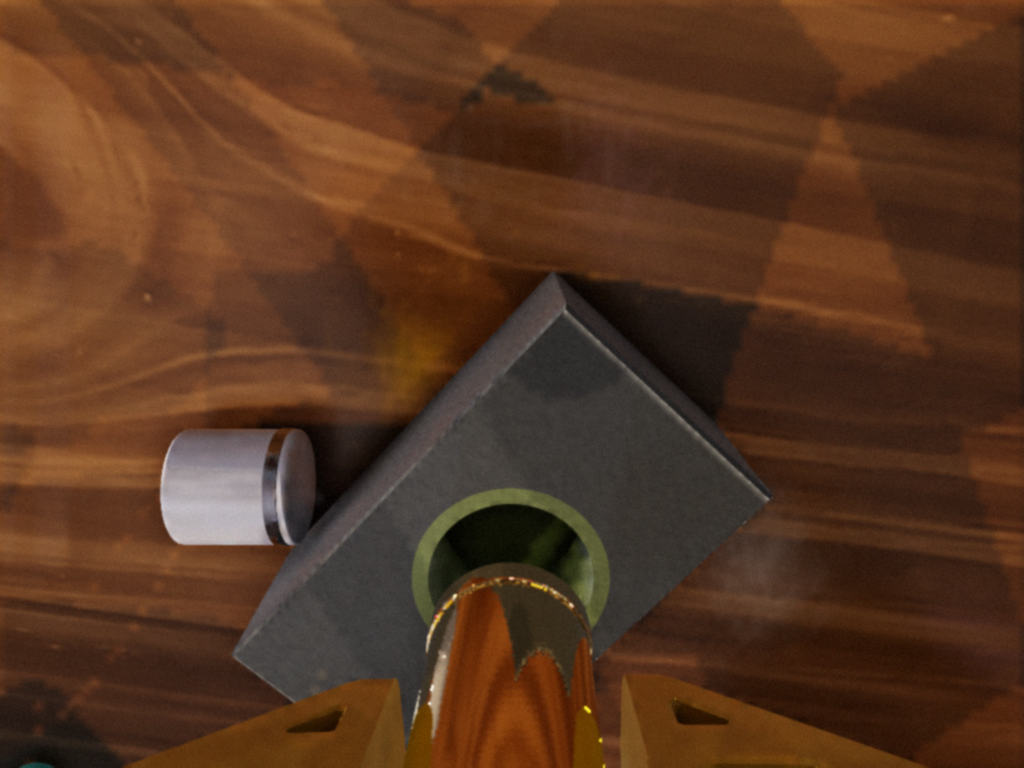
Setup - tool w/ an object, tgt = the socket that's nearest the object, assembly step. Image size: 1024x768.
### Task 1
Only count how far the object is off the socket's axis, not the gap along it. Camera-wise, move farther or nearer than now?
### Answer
Farther
